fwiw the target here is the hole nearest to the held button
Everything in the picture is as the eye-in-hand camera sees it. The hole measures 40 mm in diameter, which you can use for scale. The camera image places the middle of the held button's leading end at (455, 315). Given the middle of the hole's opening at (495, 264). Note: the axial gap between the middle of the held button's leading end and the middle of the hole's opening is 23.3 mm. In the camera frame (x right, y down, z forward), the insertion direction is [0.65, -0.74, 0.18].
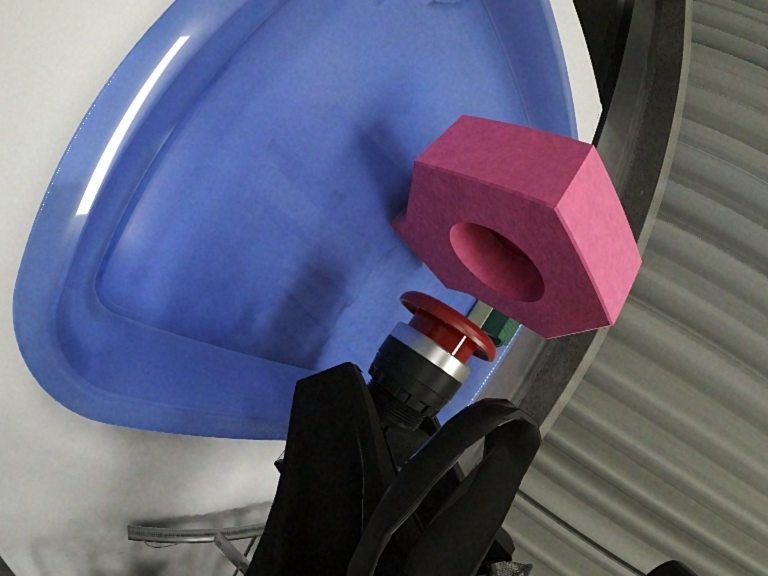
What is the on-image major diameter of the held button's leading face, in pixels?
94 px
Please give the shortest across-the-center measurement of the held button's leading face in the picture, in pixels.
17 px
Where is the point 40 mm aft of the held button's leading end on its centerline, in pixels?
(385, 415)
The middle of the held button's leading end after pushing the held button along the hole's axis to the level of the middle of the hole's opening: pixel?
(494, 264)
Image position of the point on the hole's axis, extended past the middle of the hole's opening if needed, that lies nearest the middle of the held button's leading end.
(456, 316)
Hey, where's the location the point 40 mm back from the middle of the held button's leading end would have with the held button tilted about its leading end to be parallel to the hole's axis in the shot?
(377, 410)
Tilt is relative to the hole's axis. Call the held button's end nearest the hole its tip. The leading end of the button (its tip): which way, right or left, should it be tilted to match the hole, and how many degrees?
Right, 4°
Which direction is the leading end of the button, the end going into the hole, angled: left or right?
left
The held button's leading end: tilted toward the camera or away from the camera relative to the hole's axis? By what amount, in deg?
toward, 4 degrees
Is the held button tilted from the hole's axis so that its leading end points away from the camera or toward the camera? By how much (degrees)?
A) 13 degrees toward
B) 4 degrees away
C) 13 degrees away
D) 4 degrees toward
D
